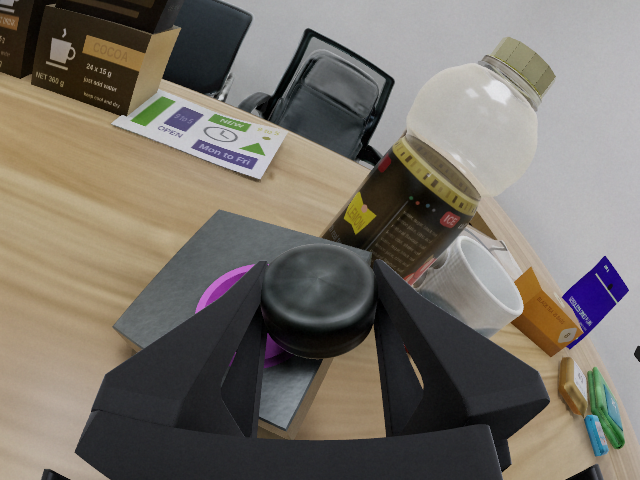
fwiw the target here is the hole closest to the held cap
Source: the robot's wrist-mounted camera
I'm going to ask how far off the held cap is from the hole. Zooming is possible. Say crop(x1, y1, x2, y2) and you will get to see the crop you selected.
crop(200, 130, 550, 480)
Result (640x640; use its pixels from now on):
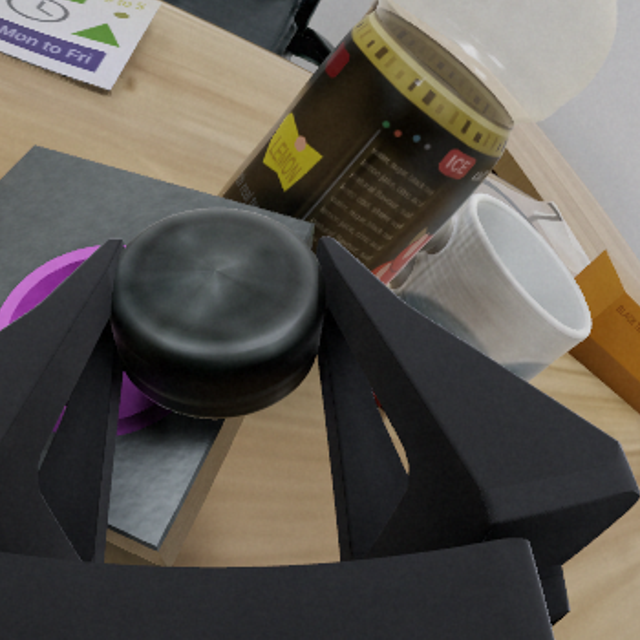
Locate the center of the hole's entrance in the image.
(99, 331)
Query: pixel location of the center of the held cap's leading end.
(217, 332)
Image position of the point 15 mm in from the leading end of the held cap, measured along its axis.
(216, 282)
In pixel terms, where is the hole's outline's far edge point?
(90, 257)
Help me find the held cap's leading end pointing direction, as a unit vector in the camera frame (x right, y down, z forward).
[0.01, 0.78, 0.63]
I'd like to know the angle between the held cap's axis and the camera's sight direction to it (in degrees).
38°
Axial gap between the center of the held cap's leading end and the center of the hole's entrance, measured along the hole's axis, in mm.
10.8 mm
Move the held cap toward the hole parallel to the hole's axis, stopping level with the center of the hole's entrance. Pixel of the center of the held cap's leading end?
(218, 358)
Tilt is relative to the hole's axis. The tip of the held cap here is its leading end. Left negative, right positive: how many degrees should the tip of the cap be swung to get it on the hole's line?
2°
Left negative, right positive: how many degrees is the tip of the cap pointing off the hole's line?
-2°
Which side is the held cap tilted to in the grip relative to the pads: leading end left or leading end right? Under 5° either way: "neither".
neither
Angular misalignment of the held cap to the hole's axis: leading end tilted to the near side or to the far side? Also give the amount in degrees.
near side, 5°
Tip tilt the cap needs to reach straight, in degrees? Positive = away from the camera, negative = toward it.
+5°
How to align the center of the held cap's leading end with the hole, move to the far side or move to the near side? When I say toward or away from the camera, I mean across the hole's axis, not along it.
far side
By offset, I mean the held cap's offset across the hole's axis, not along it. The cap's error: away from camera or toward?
Toward the camera.
